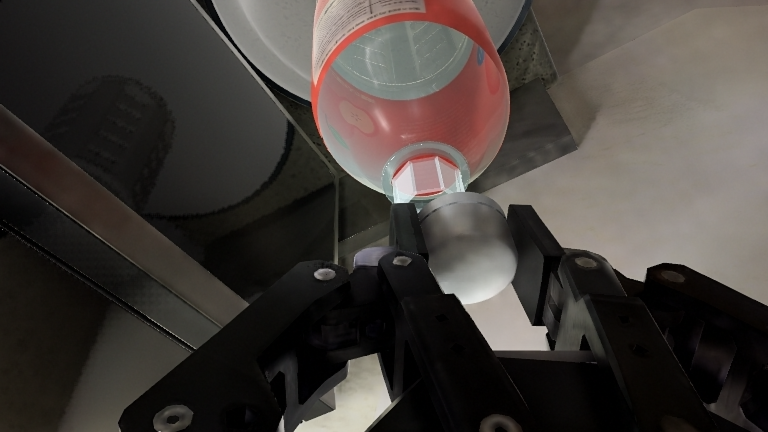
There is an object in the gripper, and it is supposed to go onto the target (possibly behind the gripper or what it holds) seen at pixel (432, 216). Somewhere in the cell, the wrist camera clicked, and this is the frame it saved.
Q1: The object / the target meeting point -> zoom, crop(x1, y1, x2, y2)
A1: crop(330, 60, 550, 280)
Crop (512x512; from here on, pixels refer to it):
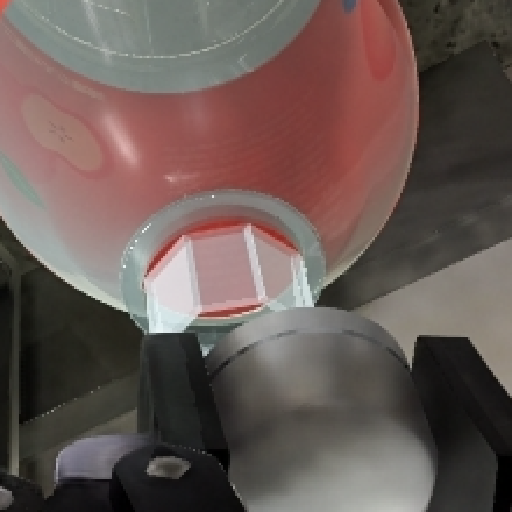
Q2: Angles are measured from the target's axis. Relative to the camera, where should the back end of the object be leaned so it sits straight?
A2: Away from the camera
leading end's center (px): [299, 394]
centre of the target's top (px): [237, 364]
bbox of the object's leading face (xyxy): [189, 304, 409, 474]
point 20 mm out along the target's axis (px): [255, 464]
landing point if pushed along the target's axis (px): [291, 361]
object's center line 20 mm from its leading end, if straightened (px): [323, 500]
